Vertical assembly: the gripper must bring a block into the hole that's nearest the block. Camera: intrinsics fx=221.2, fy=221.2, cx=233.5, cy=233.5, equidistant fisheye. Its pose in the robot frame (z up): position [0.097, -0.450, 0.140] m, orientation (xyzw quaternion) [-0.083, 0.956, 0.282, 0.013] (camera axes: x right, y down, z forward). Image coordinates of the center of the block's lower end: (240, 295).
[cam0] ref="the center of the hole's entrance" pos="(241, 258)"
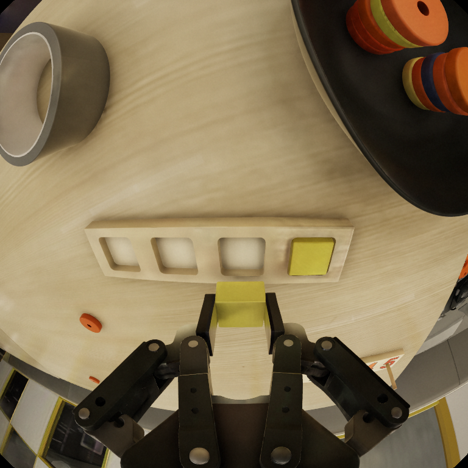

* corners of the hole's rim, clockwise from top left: (216, 237), (265, 237), (264, 276), (221, 276)
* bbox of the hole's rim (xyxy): [216, 237, 265, 276]
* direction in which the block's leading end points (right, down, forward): [0.01, -0.59, 0.81]
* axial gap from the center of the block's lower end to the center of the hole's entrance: 0.0232 m
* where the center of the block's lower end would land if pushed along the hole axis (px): (242, 272)

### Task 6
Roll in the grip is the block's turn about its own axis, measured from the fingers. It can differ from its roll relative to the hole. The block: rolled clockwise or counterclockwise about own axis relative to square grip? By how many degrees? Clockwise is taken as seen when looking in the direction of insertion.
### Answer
clockwise, 1 degree

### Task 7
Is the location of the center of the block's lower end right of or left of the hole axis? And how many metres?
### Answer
right, 0.0008 m

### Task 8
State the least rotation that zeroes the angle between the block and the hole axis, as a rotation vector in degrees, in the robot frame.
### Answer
[3, 4, 0]

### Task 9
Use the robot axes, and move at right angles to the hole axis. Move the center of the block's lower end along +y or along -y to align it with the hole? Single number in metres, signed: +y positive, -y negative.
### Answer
-0.0143

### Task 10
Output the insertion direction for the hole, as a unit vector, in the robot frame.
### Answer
[0.00, 0.00, -1.00]

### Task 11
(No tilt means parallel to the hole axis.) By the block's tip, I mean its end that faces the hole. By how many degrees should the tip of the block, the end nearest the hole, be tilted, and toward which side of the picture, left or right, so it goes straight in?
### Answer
3° to the right

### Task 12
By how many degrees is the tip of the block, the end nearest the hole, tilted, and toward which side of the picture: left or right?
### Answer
3° to the left

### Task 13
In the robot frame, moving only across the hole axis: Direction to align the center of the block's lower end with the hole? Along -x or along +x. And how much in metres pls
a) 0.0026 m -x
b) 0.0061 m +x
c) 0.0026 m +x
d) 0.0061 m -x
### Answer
c

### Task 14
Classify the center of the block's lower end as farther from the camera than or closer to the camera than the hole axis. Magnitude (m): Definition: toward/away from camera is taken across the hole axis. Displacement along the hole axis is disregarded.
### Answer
farther, 0.0145 m

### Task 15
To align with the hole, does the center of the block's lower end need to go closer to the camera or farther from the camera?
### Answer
closer
